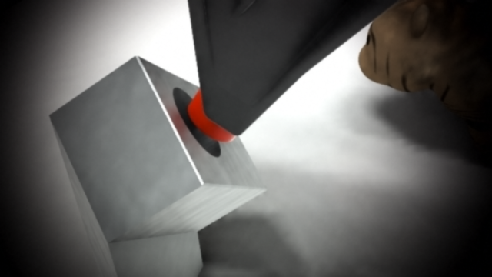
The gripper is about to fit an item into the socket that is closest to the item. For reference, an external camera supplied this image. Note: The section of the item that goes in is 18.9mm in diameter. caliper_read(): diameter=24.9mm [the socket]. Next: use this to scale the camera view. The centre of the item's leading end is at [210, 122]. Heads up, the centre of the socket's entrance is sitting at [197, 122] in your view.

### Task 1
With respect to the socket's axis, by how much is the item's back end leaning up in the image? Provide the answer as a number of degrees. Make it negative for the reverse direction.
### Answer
18
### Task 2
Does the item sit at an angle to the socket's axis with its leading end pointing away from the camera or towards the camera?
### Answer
away
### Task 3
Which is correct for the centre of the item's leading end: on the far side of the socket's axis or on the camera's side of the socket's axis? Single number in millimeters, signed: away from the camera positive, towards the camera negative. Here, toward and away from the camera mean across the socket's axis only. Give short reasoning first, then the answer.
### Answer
Leading end at [210, 122], socket at [197, 122]
Gap along the axis ≈ 3.7 mm
Pushed straight in, it lands at [200, 129]
Its miss has a component of 1.0 px towards the camera
Scale that way ≈ 0.86 px/mm
Offset = 1.0 / 0.86 = 1.2 mm
Answer: -1.2
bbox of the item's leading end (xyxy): [187, 103, 233, 143]
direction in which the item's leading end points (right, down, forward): [-0.58, 0.69, 0.43]
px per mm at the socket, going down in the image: 3.3
